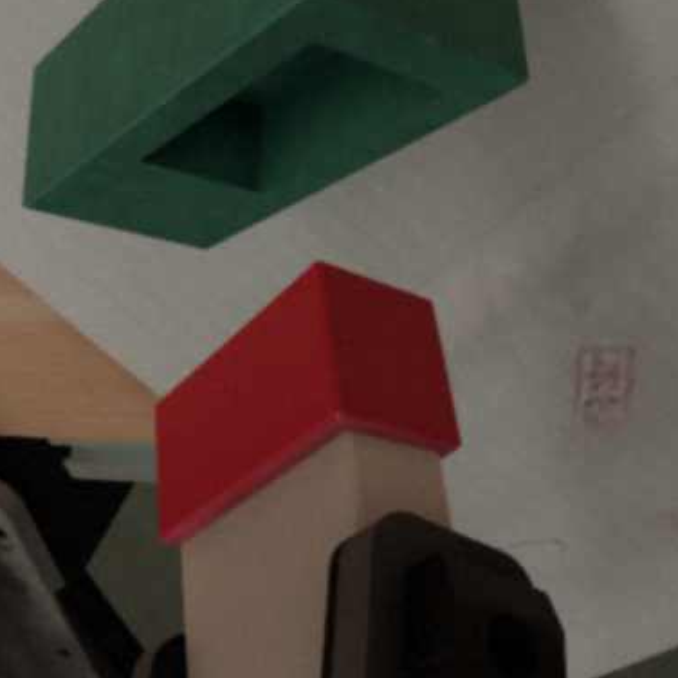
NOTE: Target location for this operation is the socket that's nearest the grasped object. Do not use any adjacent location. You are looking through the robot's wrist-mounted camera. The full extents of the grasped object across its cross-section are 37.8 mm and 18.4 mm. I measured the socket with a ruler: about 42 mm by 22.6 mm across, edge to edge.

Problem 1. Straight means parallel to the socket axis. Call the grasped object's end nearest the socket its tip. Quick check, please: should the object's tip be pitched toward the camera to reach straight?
Yes

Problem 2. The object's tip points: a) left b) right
a

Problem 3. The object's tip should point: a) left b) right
b

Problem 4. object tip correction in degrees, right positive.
5
